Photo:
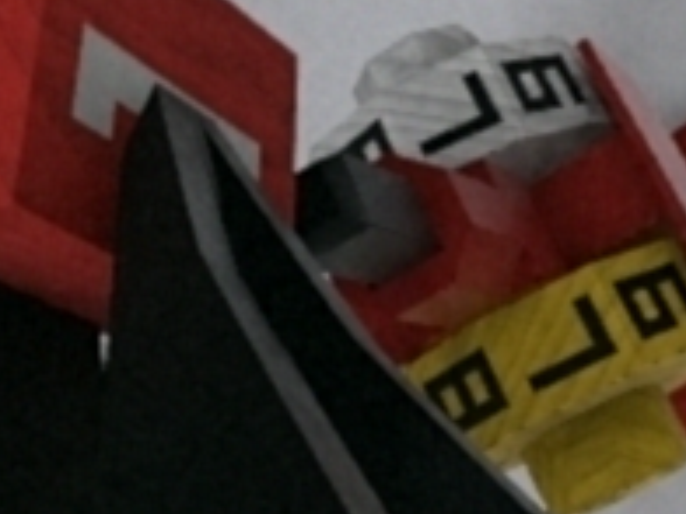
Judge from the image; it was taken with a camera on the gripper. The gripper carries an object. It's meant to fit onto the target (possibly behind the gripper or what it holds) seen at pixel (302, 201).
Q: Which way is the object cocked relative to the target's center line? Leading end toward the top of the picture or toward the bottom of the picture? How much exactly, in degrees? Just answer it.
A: Down, 9°
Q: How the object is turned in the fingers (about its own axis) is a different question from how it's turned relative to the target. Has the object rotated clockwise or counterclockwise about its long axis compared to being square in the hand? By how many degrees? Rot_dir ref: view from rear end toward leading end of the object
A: Clockwise, 15°
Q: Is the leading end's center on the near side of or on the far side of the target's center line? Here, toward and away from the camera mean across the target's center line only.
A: Far side
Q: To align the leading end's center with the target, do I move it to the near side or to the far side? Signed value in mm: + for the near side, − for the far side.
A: 6
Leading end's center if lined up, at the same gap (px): (278, 193)
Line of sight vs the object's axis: 41°
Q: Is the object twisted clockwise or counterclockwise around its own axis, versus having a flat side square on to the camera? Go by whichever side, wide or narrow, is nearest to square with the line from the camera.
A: Counterclockwise
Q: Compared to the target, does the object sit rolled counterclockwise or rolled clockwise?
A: Clockwise
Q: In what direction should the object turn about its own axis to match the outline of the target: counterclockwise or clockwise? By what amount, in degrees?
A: Counterclockwise, 14°
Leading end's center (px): (232, 205)
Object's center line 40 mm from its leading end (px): (23, 74)
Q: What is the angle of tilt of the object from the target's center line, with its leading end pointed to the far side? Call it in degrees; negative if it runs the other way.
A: -7
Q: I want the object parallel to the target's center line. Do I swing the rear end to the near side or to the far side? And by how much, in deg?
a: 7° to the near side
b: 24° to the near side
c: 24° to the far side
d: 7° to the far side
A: a
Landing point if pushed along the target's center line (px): (258, 213)
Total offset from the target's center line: 7 mm
